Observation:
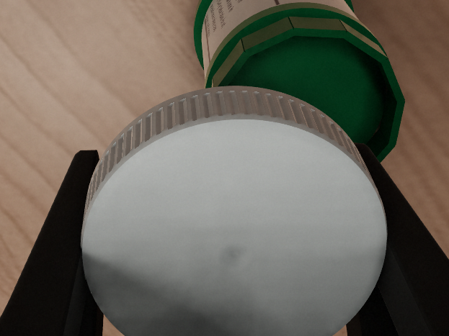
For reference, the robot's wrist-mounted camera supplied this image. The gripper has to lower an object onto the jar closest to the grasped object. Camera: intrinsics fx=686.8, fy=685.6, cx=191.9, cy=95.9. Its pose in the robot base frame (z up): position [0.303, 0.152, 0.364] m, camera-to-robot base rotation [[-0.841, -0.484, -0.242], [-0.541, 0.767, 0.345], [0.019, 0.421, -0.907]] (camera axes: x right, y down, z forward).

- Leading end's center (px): (229, 216)
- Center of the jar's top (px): (306, 119)
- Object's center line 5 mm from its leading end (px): (232, 237)
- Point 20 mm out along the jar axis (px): (328, 178)
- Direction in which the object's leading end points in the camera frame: [-0.04, -0.41, 0.91]
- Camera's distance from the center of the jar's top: 12.6 cm
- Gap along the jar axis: 0.0281 m
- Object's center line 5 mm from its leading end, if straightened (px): (231, 237)
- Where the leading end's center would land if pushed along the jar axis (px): (218, 126)
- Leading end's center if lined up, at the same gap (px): (339, 207)

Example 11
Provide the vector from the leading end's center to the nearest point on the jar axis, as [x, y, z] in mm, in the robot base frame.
[-12.6, -9.7, 0.0]

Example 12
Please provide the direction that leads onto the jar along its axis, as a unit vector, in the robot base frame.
[0.00, 0.00, -1.00]

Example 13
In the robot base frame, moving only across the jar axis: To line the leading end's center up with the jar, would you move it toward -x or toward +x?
-x

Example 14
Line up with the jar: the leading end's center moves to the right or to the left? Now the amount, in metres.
0.0156 m right

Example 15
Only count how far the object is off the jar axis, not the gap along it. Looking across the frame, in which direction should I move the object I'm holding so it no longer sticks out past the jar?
To the right.
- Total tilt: 1°
